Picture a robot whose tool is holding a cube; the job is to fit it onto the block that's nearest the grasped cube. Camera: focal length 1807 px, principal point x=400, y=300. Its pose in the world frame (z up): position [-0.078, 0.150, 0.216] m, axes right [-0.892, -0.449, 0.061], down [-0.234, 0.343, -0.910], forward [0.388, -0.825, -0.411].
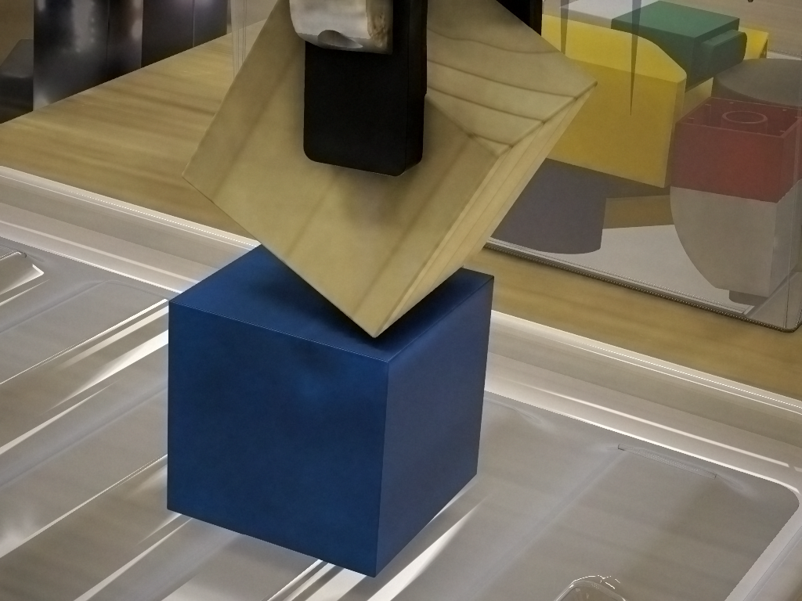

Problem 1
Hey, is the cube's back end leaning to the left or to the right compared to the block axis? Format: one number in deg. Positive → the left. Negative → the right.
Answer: -24
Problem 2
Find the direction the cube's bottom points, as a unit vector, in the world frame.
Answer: [0.47, -0.03, -0.88]
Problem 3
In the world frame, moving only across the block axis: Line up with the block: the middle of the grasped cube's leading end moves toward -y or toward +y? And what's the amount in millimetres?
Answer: 1 mm +y
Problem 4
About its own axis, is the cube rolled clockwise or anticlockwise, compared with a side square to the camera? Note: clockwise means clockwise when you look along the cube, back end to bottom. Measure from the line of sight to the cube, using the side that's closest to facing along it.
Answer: Clockwise
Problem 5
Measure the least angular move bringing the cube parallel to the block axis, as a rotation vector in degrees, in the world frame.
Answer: [2, 28, 0]
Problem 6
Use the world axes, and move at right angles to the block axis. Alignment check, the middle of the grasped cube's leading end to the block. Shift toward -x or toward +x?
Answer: -x
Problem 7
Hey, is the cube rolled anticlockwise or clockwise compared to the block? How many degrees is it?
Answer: 0°
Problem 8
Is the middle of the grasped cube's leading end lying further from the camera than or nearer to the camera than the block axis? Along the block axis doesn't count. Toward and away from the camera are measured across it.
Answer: Further
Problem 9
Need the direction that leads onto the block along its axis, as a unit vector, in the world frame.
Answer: [0.00, 0.00, -1.00]
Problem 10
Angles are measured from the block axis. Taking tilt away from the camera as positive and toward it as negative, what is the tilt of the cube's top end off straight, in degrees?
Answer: -15°
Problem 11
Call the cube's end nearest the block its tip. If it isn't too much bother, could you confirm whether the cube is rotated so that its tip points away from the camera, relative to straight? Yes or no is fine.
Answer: Yes
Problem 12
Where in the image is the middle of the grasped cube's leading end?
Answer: x=336, y=216
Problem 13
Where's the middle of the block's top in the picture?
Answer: x=336, y=287
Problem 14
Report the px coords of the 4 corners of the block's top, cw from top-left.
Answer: x=166, y=300, x=291, y=223, x=496, y=275, x=389, y=362
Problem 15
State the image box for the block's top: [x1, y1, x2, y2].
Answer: [166, 223, 496, 362]
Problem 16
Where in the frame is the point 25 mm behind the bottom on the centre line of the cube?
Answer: x=390, y=130
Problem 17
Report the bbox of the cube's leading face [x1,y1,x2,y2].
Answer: [179, 107, 479, 340]
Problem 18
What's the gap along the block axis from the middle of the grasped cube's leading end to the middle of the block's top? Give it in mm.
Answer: 16 mm
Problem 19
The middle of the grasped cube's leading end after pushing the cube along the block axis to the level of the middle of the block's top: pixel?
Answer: x=332, y=284
